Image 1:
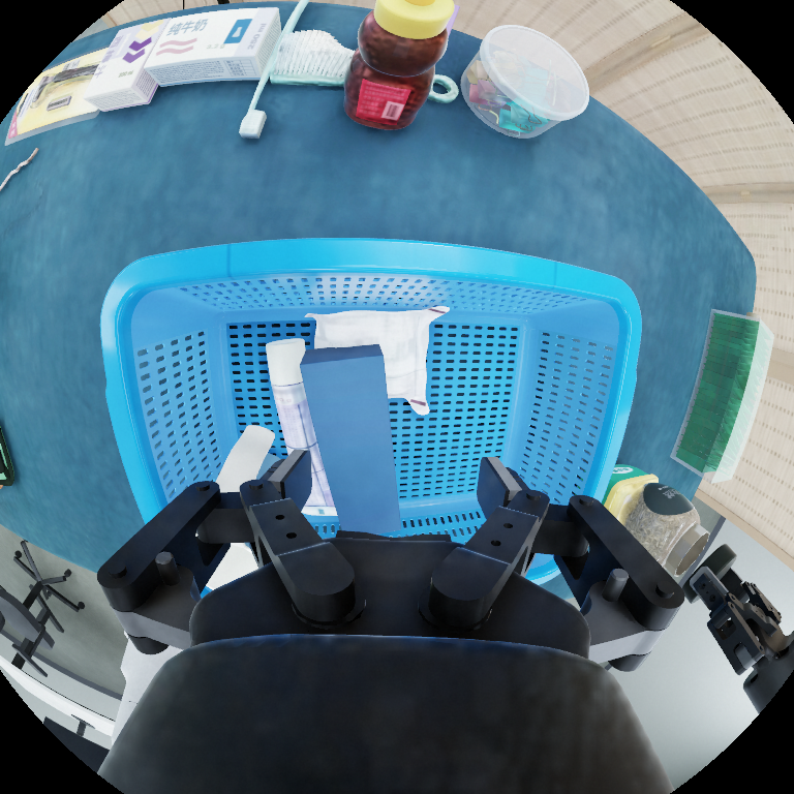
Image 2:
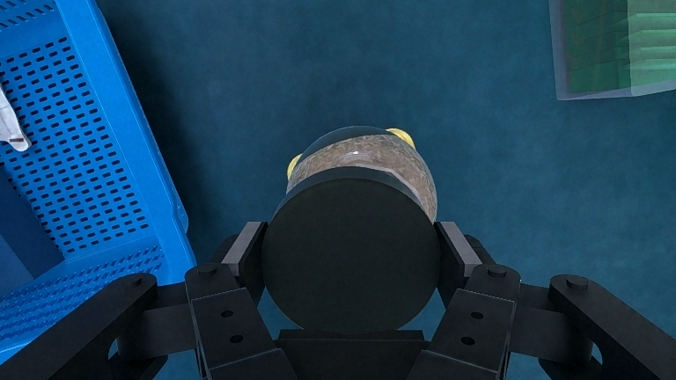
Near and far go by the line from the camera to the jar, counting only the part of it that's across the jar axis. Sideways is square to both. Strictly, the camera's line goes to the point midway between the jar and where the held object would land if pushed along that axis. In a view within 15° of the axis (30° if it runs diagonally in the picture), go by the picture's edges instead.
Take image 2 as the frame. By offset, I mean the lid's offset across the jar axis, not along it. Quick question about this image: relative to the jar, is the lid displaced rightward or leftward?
It's displaced leftward.

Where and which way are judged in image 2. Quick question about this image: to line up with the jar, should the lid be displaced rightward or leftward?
It should be displaced rightward.

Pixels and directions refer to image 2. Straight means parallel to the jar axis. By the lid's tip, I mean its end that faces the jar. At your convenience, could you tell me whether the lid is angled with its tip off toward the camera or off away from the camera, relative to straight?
Toward

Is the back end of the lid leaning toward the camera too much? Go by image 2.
No
